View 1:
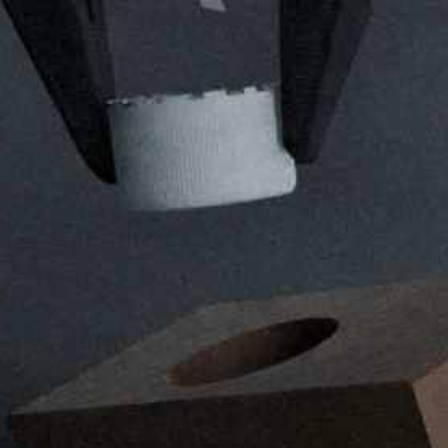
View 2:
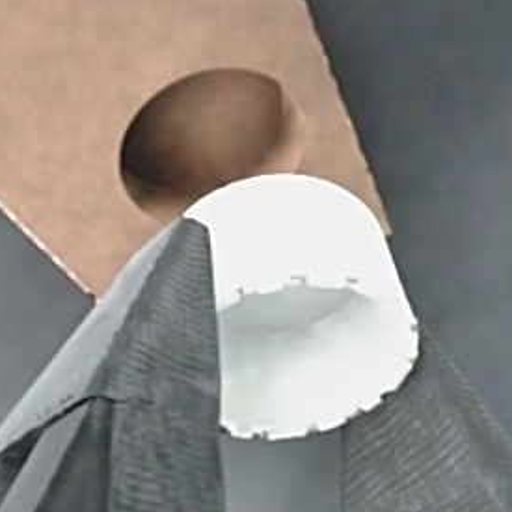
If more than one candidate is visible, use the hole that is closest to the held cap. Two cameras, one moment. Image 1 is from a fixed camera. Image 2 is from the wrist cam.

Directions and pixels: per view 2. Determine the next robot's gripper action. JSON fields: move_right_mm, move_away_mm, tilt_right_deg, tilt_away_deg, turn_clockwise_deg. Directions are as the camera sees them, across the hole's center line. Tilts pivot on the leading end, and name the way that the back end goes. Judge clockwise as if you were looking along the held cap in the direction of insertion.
{"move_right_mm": -0.5, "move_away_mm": 1.9, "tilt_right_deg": 12, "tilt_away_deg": 4, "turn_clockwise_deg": 0}
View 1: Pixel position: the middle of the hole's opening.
(252,350)
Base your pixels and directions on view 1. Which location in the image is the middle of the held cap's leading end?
(208,200)
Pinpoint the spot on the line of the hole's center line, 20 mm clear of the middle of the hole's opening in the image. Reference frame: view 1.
(216,241)
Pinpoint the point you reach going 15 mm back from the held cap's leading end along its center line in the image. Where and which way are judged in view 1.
(198,111)
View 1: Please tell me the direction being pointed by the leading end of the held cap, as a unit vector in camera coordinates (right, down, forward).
[0.10, 0.99, 0.12]
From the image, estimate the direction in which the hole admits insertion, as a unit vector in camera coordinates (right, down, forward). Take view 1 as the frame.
[0.29, 0.93, 0.21]
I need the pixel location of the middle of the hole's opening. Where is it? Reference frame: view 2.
(216,153)
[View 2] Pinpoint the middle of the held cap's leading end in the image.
(272,257)
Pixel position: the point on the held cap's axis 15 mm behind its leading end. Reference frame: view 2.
(288,345)
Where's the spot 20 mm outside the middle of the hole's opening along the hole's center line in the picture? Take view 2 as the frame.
(256,233)
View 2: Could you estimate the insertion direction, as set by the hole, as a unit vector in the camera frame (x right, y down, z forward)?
[-0.38, -0.65, 0.66]
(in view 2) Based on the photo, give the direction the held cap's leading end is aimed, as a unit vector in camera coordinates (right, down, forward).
[-0.17, -0.68, 0.71]
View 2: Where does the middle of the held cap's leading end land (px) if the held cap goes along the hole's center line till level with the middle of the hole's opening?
(214,144)
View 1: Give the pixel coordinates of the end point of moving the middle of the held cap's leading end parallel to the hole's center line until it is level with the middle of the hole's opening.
(258,351)
